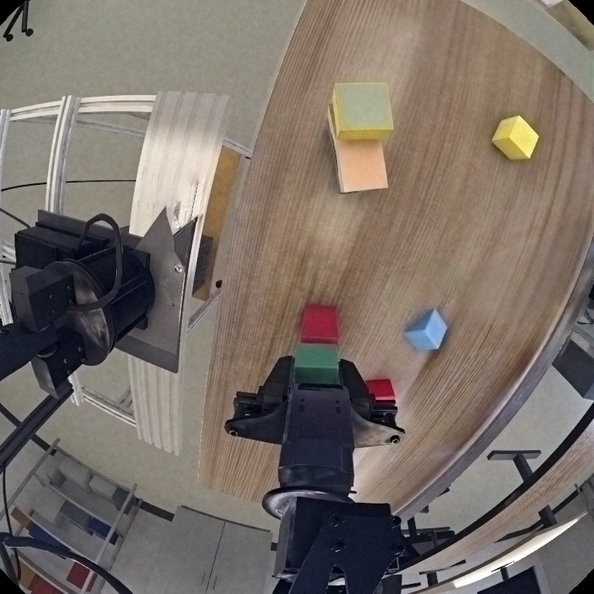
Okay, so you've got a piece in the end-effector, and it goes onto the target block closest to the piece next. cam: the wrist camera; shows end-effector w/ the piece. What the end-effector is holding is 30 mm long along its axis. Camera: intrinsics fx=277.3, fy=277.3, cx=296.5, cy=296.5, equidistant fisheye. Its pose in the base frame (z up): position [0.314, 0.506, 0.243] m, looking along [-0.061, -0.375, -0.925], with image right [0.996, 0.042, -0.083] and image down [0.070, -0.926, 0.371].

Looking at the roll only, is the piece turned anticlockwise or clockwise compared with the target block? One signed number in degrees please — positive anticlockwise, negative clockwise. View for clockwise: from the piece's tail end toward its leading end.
1
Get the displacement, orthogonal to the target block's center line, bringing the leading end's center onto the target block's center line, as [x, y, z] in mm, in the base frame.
[1.8, 1.8, 0.0]
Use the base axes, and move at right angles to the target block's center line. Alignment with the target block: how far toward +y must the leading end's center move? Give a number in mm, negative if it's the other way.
1.8
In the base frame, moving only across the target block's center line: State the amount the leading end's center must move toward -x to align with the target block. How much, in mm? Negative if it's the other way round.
-1.8
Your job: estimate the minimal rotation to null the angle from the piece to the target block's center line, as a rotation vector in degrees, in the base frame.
[0, -1, 0]
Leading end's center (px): [316, 359]
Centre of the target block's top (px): [318, 353]
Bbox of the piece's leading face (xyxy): [297, 342, 336, 374]
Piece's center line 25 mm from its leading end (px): [315, 379]
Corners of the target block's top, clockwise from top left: [300, 336], [339, 337], [336, 368], [299, 367]
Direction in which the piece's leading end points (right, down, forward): [0.07, -0.37, 0.92]
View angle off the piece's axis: 35°
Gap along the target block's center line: 5.7 mm
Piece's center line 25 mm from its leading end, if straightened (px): [315, 379]
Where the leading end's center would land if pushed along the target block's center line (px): [316, 355]
